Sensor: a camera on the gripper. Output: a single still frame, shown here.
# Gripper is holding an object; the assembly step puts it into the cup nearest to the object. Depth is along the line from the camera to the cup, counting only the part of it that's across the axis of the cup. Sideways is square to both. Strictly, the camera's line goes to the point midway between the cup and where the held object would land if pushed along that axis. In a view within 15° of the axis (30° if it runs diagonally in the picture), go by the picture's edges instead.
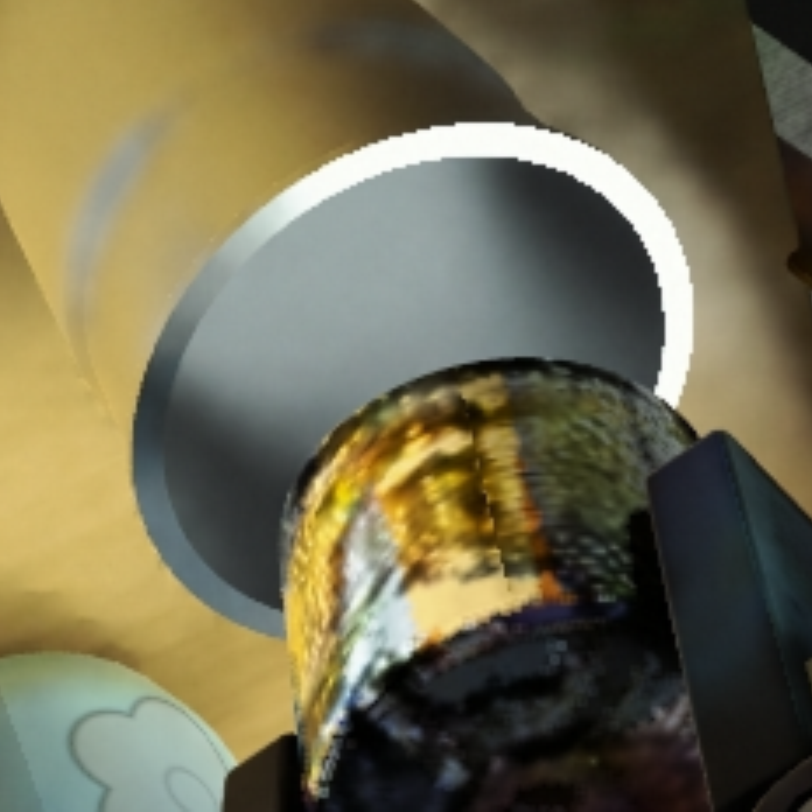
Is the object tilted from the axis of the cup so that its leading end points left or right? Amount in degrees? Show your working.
Leading end at [498, 530]
30 mm back along its center line: [568, 803]
If it were straight, that would be at [676, 767]
The difference has a component of 107.8 px left
At about 13.69 px/mm, that's 107.8 / 13.69 = 7.9 mm
Its tail end leans asin(7.9 / 30) = 15° that way, so its leading end points right
So: Right, 15°

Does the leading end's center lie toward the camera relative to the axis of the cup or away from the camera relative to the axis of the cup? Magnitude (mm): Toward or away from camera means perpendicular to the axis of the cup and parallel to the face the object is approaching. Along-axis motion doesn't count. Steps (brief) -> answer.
Leading end at [498, 530], cup at [420, 398]
Gap along the axis ≈ 22.9 mm
Pushed straight in, it lands at [392, 390]
Its miss has a component of 23.2 px toward the camera
Scale that way ≈ 8.05 px/mm
Offset = 23.2 / 8.05 = 2.9 mm
So: Toward, 2.9 mm
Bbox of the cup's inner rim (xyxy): [162, 151, 662, 618]
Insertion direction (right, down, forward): [-0.33, -0.47, 0.82]
